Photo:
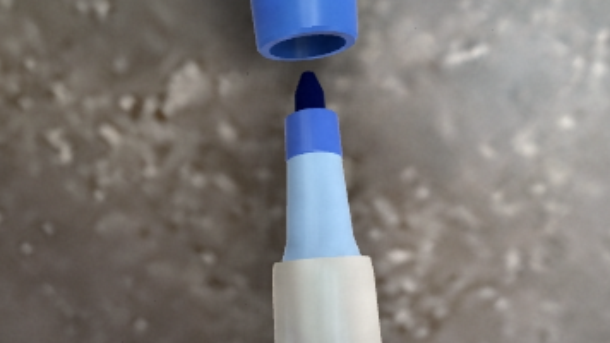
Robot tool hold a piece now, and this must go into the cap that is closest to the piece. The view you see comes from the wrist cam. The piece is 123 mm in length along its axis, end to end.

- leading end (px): [307, 72]
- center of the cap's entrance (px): [307, 47]
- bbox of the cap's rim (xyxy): [269, 34, 345, 58]
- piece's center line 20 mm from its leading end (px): [317, 208]
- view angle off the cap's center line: 75°
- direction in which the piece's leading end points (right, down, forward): [-0.07, -0.99, 0.11]
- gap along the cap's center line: 4 mm
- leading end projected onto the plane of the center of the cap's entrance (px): [305, 44]
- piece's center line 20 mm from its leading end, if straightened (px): [319, 209]
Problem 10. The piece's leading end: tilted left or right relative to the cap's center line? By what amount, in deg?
1° right
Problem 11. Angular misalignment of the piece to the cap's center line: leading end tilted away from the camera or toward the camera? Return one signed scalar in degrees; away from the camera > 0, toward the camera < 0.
16
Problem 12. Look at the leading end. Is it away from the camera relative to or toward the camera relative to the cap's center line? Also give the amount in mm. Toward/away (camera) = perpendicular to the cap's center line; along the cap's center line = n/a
2 mm toward
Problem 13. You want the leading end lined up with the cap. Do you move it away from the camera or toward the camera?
away
